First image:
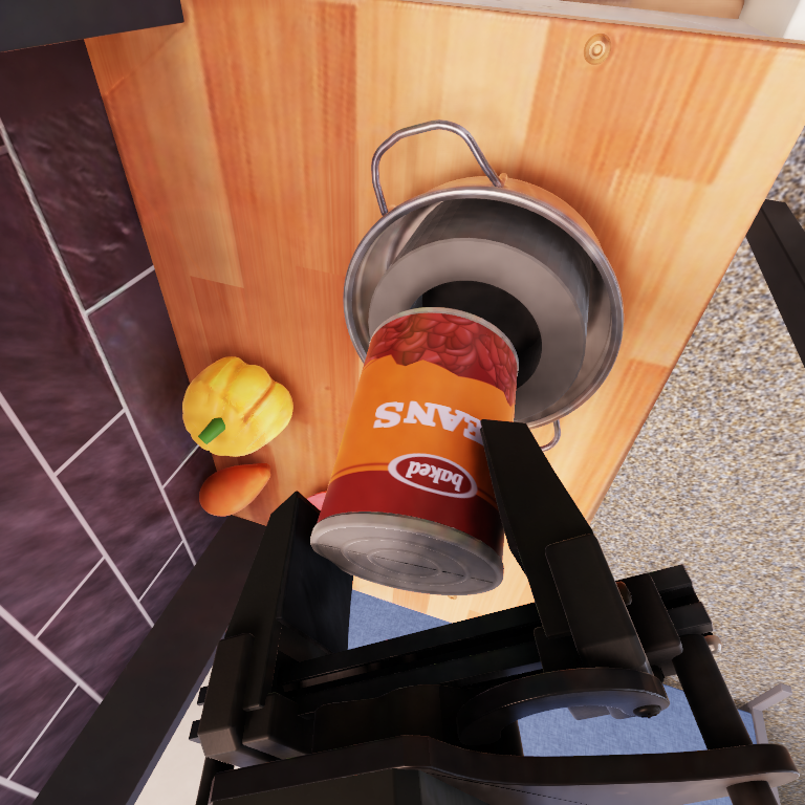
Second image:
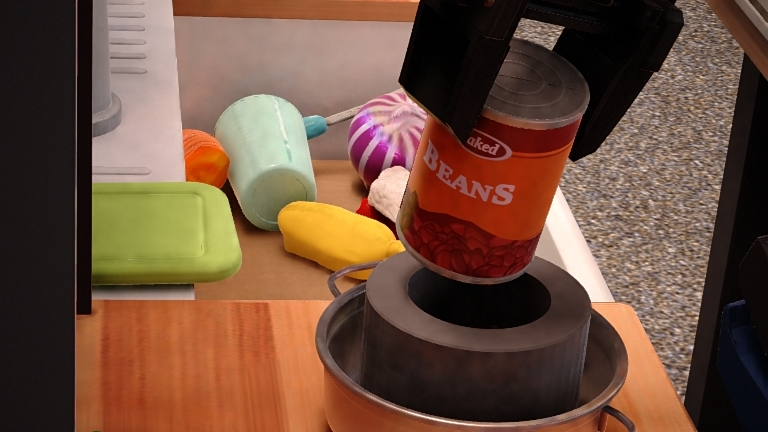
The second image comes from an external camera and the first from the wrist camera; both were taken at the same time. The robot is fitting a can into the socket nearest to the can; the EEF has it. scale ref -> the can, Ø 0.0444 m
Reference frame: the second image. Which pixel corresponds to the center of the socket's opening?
[478, 293]
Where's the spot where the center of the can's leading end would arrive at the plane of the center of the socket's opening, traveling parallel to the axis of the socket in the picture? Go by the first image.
[455, 330]
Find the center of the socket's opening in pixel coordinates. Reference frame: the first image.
[469, 344]
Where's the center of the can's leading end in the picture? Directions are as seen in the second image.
[464, 238]
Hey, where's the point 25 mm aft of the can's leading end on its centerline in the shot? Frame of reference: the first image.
[429, 431]
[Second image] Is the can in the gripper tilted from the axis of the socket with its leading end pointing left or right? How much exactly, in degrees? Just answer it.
9.6° left
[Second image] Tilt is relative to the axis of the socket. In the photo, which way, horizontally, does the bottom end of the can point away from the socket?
Left
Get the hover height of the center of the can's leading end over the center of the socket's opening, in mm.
17
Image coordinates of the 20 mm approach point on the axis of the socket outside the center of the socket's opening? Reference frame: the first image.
[456, 381]
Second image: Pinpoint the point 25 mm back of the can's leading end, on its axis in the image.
[485, 174]
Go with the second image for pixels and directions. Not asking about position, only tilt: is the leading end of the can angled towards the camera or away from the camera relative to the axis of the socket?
Away
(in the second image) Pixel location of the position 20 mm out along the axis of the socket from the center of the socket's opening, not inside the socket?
[485, 236]
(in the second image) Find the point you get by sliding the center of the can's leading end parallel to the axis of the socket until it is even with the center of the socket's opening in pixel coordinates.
[459, 286]
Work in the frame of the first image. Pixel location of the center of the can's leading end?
[442, 361]
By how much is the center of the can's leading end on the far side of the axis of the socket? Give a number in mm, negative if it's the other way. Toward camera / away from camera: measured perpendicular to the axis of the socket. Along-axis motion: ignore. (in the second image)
3
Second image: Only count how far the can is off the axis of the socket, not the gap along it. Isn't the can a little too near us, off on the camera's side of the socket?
No
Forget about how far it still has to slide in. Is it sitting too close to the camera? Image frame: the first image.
Yes
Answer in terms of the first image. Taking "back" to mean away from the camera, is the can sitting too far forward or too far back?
too far forward
